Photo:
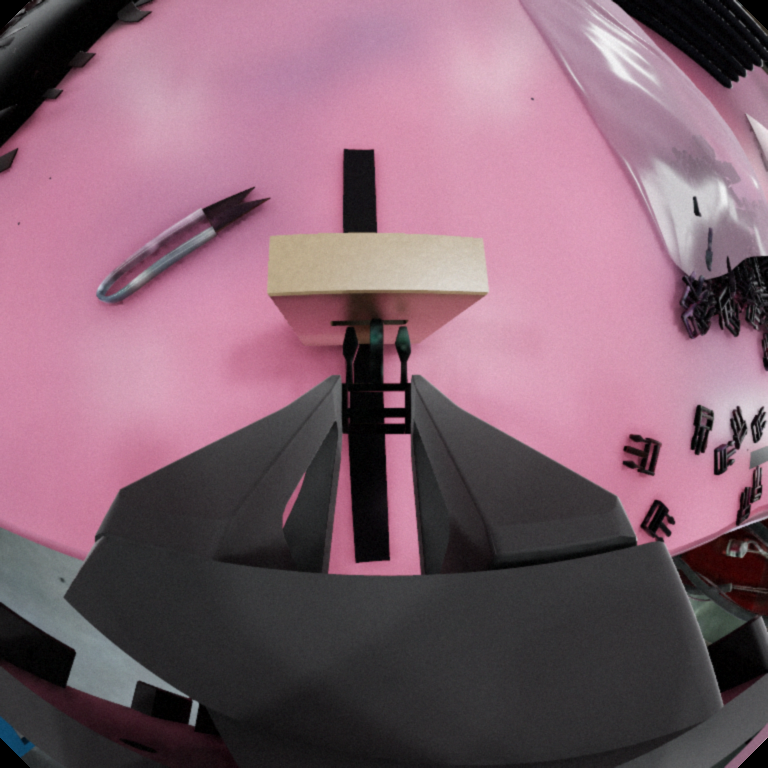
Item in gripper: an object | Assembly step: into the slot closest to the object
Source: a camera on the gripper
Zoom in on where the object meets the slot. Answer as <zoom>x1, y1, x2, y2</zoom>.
<zoom>270, 280, 480, 490</zoom>
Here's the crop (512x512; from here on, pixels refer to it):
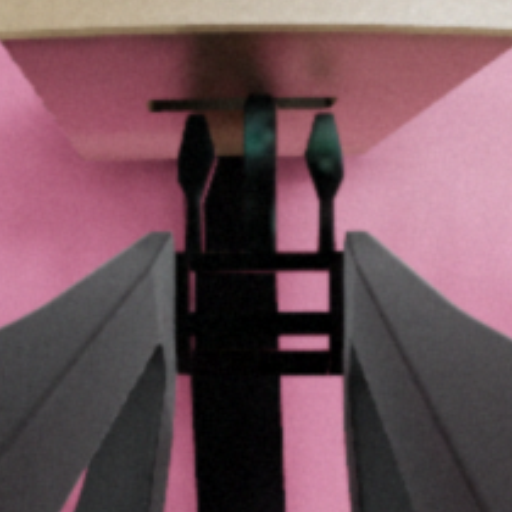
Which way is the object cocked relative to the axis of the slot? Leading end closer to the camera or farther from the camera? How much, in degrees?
Farther, 3°
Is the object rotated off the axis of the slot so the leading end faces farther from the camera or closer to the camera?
Farther
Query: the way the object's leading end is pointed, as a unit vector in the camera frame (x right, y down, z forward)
[0.00, -1.00, 0.08]
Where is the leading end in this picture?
(260, 96)
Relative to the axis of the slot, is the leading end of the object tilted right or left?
Right
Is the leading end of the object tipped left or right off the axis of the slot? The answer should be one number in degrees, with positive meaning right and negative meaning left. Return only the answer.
2
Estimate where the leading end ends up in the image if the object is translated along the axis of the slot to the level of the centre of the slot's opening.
(260, 95)
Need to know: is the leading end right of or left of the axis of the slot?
Right
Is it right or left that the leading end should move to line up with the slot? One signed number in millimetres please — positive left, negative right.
2.5
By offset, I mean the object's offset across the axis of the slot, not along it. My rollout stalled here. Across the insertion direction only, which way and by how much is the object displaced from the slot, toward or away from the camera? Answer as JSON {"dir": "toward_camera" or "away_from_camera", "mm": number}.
{"dir": "toward_camera", "mm": 5.2}
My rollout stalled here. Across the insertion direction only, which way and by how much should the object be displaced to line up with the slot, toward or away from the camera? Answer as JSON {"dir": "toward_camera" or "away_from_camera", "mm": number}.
{"dir": "away_from_camera", "mm": 5.2}
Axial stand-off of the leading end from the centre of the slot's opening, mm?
0.2 mm
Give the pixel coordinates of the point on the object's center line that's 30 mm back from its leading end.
(260, 330)
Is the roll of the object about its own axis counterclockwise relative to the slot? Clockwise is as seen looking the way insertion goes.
Yes
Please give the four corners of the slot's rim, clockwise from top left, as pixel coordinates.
(146, 100), (339, 96), (329, 108), (148, 112)
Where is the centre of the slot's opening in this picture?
(241, 104)
